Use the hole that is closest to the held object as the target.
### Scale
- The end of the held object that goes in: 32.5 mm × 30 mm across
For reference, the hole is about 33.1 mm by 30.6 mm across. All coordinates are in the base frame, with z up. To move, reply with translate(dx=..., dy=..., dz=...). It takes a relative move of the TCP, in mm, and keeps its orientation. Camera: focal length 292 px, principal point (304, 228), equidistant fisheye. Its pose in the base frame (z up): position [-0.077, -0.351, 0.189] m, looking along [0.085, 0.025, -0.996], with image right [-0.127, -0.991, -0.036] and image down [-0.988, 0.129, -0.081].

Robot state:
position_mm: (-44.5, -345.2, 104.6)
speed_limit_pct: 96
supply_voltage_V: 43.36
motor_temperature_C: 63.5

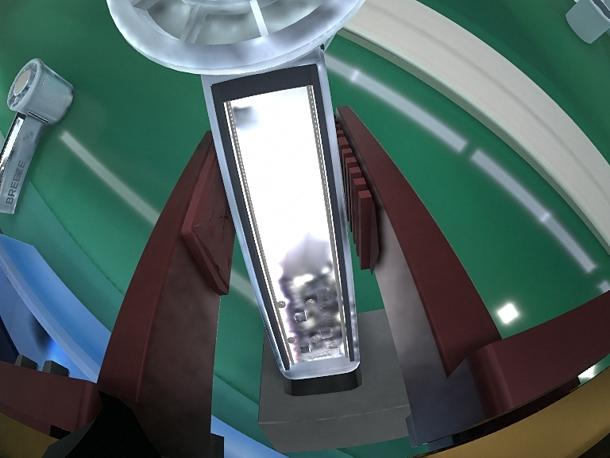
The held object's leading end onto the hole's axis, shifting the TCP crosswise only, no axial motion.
translate(dx=-1.8, dy=0.1, dz=2.7)
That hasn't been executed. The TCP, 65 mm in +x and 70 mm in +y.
translate(dx=65.0, dy=70.0, dz=0.0)
